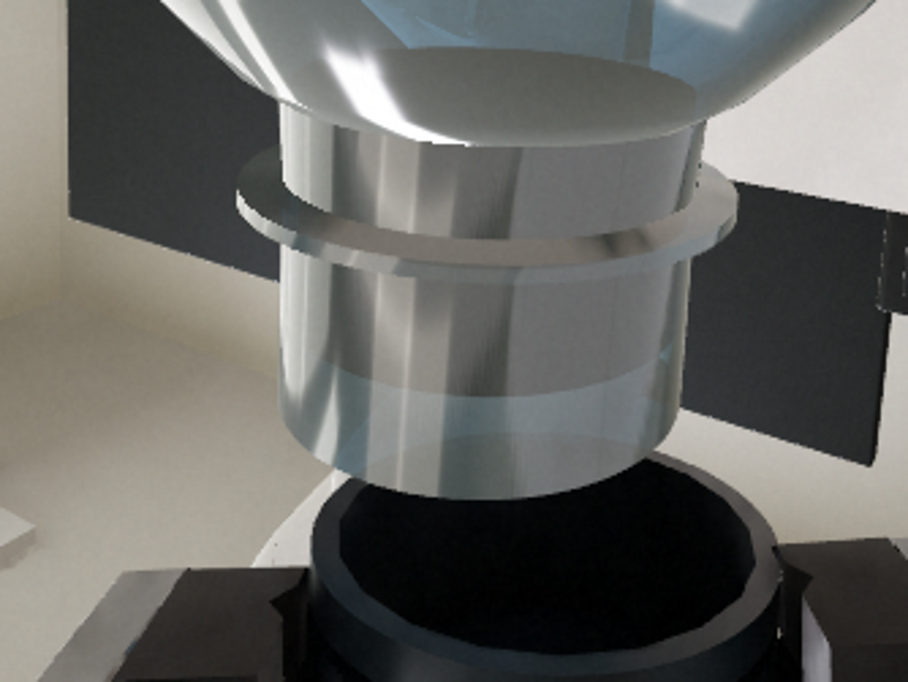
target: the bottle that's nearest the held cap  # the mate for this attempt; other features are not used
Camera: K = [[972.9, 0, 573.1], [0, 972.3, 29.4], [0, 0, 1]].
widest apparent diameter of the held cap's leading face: 469 px
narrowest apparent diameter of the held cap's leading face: 243 px

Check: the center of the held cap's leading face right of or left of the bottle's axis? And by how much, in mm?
6 mm right
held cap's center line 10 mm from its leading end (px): x=540, y=641
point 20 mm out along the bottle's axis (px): x=471, y=598
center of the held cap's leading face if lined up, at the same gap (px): x=475, y=522

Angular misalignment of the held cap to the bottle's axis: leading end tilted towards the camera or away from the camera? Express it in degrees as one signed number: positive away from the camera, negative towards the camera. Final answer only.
8

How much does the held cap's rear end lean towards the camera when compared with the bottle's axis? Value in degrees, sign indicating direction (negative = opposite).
8
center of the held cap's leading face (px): x=547, y=523
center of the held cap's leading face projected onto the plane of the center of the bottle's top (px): x=556, y=381
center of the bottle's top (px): x=483, y=379
